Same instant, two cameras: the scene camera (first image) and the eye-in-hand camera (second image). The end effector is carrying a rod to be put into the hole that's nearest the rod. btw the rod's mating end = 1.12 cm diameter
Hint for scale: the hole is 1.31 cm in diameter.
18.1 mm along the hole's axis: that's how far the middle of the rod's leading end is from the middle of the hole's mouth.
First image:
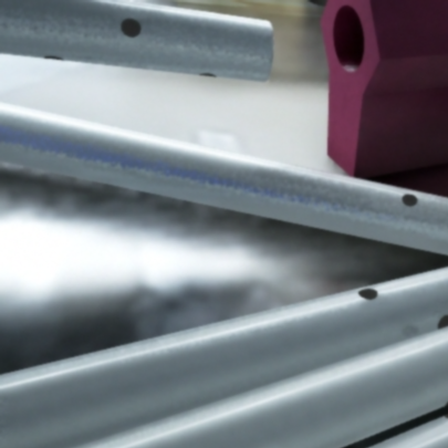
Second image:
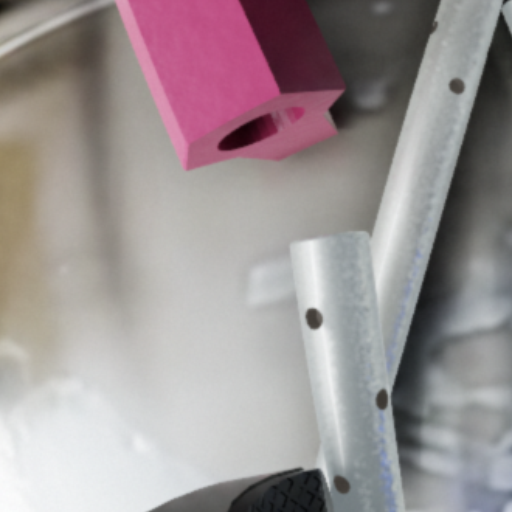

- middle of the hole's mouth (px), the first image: [348, 39]
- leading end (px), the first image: [268, 52]
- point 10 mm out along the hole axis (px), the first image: [303, 41]
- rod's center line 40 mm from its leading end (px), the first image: [20, 20]
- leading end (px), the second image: [328, 236]
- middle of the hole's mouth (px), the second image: [261, 129]
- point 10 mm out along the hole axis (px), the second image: [288, 191]
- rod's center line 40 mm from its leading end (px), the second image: [367, 496]
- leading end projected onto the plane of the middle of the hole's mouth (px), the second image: [278, 122]
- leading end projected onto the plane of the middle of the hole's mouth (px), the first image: [353, 46]

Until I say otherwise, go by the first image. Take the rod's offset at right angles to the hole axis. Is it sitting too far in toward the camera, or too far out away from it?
Too far in toward the camera

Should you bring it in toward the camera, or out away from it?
Out away from it

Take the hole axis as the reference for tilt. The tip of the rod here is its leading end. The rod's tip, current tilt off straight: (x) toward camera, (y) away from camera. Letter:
x

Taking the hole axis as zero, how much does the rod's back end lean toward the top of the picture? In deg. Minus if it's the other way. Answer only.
11

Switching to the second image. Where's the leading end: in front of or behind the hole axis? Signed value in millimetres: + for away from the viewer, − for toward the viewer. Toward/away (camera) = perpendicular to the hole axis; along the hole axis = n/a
0.3
